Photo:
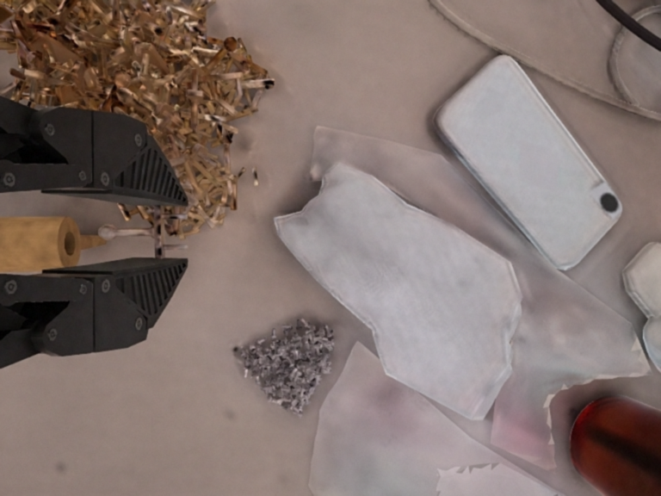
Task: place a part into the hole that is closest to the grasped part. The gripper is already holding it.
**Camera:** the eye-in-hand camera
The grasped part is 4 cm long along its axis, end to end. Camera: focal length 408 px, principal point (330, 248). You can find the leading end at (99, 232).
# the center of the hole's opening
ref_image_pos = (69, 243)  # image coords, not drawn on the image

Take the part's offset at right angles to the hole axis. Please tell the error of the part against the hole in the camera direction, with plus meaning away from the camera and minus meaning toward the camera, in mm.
+2 mm
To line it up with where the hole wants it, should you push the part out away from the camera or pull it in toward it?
Pull in
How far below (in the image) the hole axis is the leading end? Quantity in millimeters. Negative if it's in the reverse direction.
-5
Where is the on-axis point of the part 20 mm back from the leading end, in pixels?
(144, 232)
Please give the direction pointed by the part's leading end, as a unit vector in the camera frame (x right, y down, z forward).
[-0.99, 0.02, -0.17]
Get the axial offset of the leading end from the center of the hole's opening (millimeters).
12
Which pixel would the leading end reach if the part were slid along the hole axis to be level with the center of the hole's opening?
(71, 232)
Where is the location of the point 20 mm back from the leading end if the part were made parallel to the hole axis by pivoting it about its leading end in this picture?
(144, 231)
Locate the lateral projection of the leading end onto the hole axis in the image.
(98, 243)
